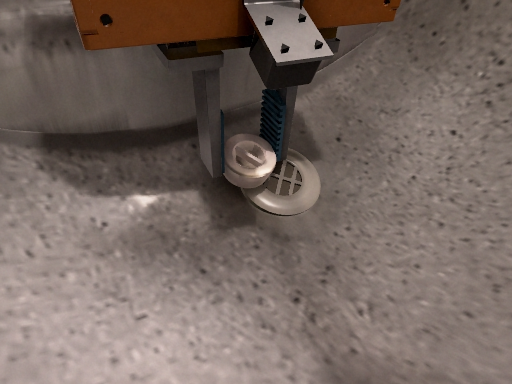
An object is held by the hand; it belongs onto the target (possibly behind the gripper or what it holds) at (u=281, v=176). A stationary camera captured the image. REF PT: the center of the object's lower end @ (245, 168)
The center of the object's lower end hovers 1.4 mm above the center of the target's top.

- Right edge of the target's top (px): (318, 190)
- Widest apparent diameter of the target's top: 79 px
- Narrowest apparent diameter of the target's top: 61 px
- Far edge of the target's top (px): (291, 148)
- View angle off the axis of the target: 38°
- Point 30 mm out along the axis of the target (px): (294, 148)
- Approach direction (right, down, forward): [-0.20, 0.53, 0.83]
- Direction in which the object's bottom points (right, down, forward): [-0.20, 0.51, 0.84]
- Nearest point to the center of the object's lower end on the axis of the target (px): (282, 175)
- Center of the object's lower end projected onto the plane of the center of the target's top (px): (244, 170)
